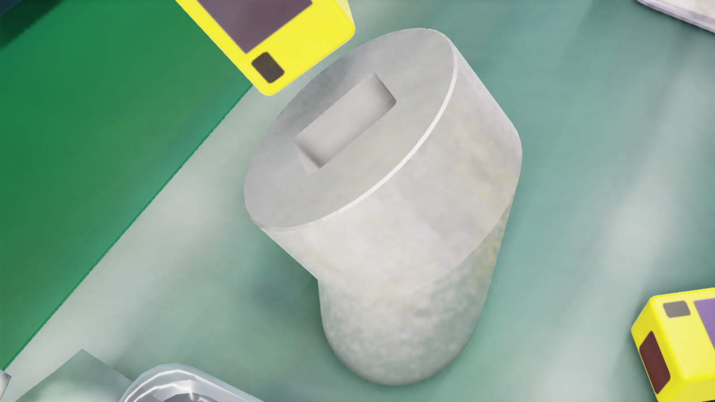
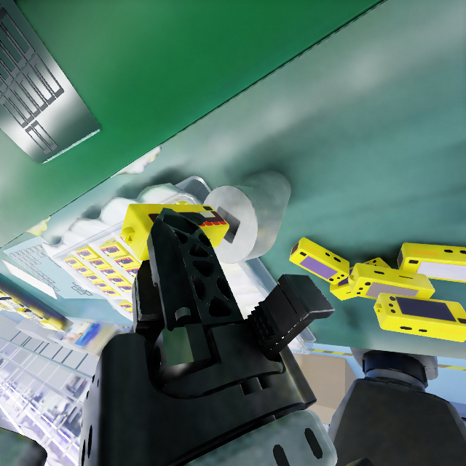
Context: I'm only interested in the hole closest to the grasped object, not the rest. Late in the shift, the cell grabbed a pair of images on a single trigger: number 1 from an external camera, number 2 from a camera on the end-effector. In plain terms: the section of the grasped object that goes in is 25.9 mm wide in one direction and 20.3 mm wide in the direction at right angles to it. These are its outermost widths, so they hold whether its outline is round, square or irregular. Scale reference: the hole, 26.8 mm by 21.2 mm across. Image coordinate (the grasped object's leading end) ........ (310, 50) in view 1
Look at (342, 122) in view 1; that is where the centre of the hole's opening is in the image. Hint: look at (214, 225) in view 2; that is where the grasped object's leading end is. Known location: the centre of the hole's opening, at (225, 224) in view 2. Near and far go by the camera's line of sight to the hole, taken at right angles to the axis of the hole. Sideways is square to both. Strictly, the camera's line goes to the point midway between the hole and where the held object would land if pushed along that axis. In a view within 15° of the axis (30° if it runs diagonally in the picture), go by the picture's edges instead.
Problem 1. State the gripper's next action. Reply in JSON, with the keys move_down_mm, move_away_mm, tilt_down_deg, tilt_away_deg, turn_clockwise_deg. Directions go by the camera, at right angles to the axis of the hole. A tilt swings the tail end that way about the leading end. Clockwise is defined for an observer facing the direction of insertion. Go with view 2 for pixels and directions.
{"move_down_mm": 0.1, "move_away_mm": 6.5, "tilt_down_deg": 0, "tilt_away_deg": 1, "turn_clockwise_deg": -9}
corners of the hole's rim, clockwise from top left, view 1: (292, 139), (373, 70), (398, 103), (308, 178)
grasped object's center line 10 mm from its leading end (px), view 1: (282, 17)
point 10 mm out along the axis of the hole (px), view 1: (316, 93)
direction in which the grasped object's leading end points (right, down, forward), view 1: [0.58, 0.63, 0.52]
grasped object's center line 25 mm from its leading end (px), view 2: (187, 227)
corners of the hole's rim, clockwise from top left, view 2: (218, 205), (241, 221), (231, 244), (210, 227)
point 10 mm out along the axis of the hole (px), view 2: (216, 225)
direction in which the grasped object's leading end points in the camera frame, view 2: [0.65, -0.08, 0.76]
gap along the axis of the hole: 17.6 mm
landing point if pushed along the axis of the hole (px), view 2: (230, 224)
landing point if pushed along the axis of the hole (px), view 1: (355, 102)
